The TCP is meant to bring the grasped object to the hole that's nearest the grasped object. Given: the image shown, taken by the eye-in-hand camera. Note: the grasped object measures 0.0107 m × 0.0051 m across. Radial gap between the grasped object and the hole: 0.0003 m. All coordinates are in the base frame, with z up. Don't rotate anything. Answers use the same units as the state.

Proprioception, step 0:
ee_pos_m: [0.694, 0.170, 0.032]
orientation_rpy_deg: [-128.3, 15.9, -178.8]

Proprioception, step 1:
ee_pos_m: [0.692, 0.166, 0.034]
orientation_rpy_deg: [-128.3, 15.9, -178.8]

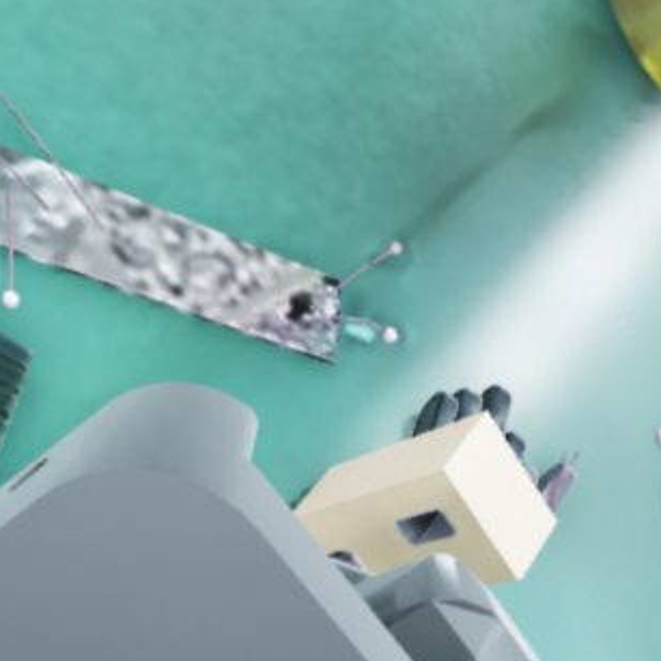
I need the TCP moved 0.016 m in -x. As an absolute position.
[0.676, 0.166, 0.034]

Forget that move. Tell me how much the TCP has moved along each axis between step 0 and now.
[-0.002, -0.004, 0.002]

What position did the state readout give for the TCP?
[0.692, 0.166, 0.034]
